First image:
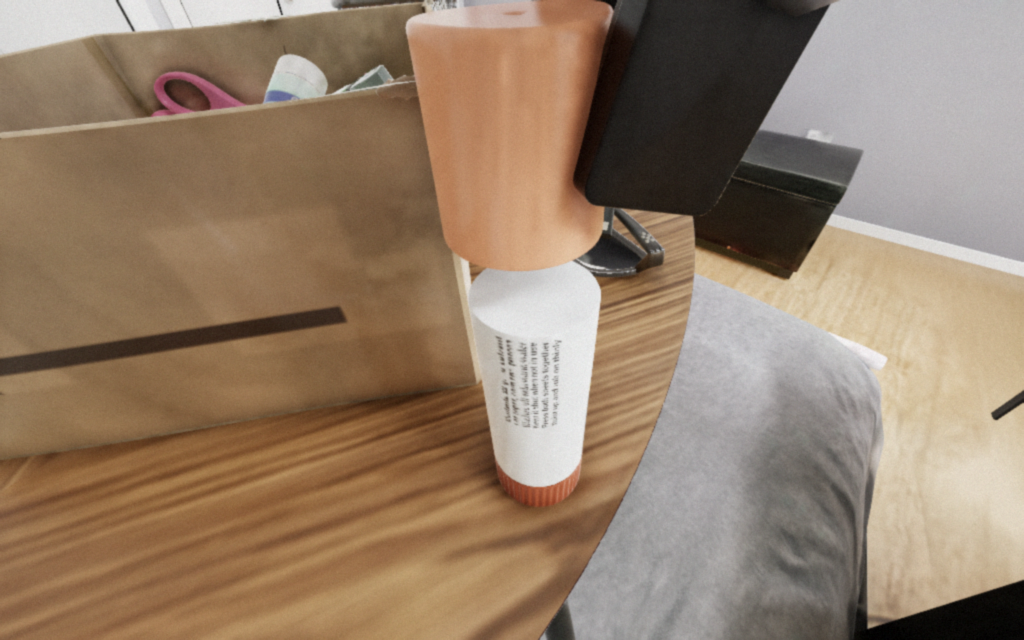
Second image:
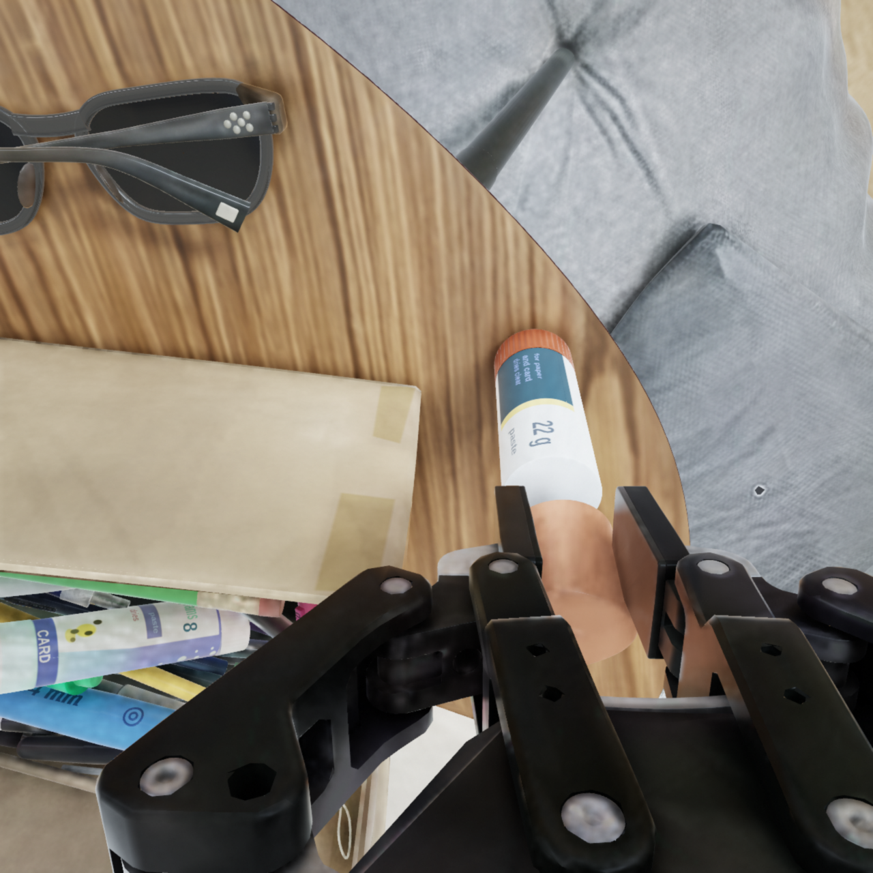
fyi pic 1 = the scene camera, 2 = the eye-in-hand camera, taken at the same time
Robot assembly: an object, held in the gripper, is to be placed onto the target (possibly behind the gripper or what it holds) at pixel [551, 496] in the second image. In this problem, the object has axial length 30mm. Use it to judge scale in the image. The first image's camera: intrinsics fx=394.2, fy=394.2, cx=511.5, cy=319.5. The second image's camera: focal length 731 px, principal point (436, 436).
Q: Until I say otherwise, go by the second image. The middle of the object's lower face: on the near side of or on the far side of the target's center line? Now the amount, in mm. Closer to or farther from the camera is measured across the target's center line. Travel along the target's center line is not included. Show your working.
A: The second image: leading end at (558, 540), target at (551, 496)
The first image: leading end at (522, 225), target at (533, 290)
Let g be the gap along the axis, d the offset away from the second image's camera, and s the offset to the right in the second image
s ≈ 0.0 mm
In the second image it looks 11.3 mm out along the axis: 0.65 g + 0.76 d = 11.3
In the first image it looks 11.5 mm out along the axis: 0.79 g - 0.29 d - 0.55 s = 11.5
Solving: g = 15.2 mm, d = 1.8 mm
=> far side, 1.8 mm
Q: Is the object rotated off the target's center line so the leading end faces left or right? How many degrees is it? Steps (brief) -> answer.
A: Leading end at (558, 540)
20 mm back along its center line: (568, 600)
If it were straight, that would be at (566, 600)
The difference has a component of 1.9 px right
At about 4.36 px/mm, that's 1.9 / 4.36 = 0.4 mm
Its rear end leans asin(0.4 / 20) = 1° that way, so its leading end points left
=> left, 1 degree
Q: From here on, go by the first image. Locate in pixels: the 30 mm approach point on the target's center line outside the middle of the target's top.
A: (529, 135)
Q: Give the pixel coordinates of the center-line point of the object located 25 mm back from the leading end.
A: (516, 57)
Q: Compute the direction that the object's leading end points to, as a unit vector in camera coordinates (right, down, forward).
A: [0.05, 0.72, 0.69]
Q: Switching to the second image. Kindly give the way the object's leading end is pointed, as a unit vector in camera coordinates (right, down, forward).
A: [0.02, -0.57, 0.82]
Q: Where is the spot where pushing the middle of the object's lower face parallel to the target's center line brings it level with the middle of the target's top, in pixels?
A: (552, 501)
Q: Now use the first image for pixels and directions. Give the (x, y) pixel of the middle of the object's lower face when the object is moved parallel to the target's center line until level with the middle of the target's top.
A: (525, 293)
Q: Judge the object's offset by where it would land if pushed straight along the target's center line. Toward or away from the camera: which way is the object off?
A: Toward the camera
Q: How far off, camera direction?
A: 0.9 mm too close to the camera.
